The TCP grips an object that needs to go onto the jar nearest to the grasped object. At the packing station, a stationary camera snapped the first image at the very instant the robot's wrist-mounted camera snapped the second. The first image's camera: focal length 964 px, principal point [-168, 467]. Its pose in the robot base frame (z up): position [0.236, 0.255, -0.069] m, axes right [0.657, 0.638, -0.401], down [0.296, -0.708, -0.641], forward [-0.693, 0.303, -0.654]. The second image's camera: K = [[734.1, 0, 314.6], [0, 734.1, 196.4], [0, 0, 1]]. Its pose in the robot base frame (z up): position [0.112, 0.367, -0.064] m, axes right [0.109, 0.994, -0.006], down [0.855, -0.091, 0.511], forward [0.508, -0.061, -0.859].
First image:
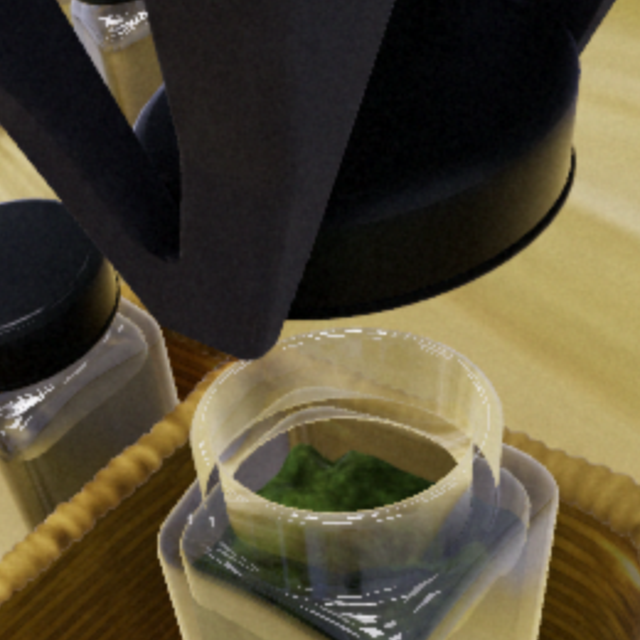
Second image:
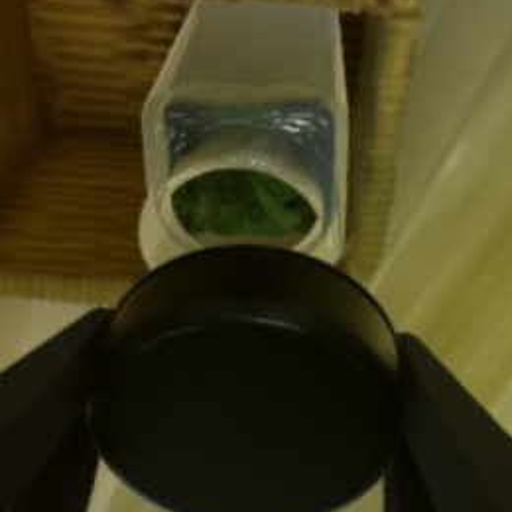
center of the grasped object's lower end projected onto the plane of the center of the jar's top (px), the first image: [351, 388]
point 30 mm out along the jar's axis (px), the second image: [219, 356]
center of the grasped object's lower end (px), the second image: [252, 363]
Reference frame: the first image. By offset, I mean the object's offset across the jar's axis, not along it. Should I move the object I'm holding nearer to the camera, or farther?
I should move it nearer.
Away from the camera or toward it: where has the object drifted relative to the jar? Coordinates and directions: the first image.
Away from it
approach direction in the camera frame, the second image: [0.01, -0.51, 0.86]
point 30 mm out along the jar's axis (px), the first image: [319, 240]
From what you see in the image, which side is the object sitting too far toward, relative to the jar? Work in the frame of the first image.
The right
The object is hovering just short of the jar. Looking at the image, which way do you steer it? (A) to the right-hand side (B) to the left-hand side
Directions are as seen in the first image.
B
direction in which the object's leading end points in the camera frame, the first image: [0.40, 0.64, 0.65]
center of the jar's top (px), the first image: [334, 416]
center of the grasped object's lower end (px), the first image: [338, 193]
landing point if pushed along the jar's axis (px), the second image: [266, 240]
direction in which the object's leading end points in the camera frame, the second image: [0.01, -0.51, 0.86]
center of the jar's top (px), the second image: [238, 244]
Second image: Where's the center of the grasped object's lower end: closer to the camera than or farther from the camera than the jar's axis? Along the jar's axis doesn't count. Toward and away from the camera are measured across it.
closer
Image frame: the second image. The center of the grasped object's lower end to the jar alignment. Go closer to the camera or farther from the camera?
farther
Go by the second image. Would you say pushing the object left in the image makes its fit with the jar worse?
No
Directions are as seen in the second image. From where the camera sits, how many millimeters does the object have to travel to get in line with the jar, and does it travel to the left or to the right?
5.2 mm, to the left
